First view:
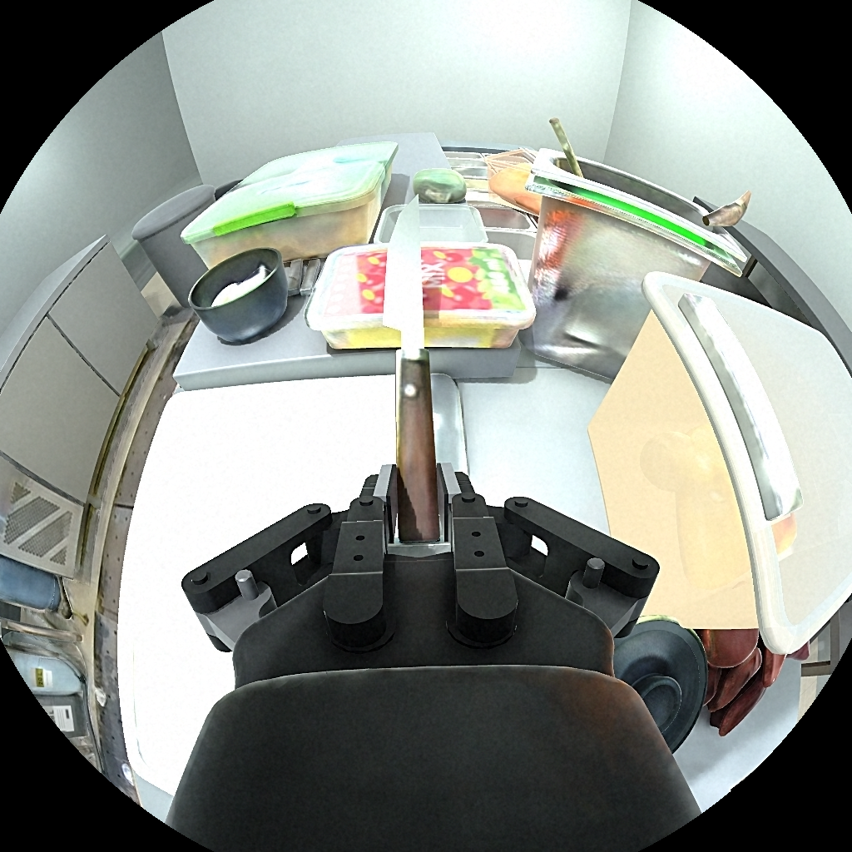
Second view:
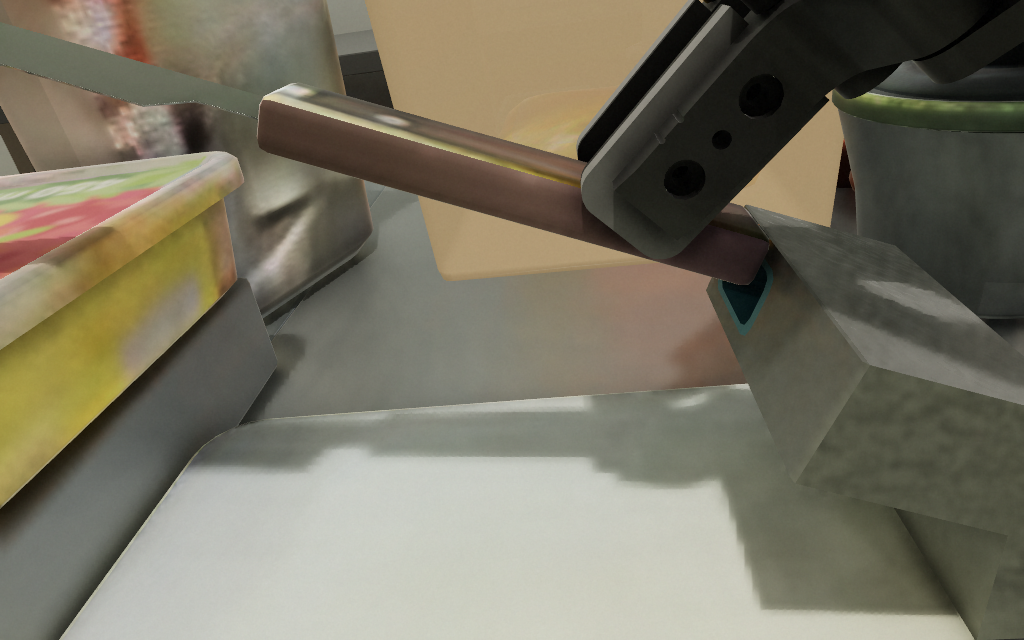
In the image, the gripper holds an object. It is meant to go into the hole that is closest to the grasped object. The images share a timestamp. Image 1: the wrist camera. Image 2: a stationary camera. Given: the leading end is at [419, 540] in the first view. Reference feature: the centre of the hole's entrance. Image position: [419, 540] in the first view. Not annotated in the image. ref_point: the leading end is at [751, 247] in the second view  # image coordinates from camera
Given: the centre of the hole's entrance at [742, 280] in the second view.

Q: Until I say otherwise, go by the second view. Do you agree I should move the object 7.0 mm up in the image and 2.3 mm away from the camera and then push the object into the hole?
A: No. That move goes the wrong way. Move the object 7.0 mm down in the image and 2.3 mm away from the camera. Then slide it straight in.
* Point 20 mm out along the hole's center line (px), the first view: [417, 502]
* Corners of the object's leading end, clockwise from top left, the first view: [400, 538], [438, 537], [439, 541], [398, 543]
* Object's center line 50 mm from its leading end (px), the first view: [415, 441]
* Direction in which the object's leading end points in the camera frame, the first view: [0.04, 0.99, -0.13]
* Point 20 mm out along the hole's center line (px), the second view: [651, 255]
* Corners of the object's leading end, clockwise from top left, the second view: [749, 207], [777, 242], [753, 290], [729, 250]
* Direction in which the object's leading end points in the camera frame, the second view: [0.96, 0.25, 0.08]
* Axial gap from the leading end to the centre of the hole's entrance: 1.4 mm
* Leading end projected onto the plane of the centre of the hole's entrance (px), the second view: [758, 248]
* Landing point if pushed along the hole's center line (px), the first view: [419, 543]
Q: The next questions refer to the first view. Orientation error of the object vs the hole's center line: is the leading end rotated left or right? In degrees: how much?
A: 0°
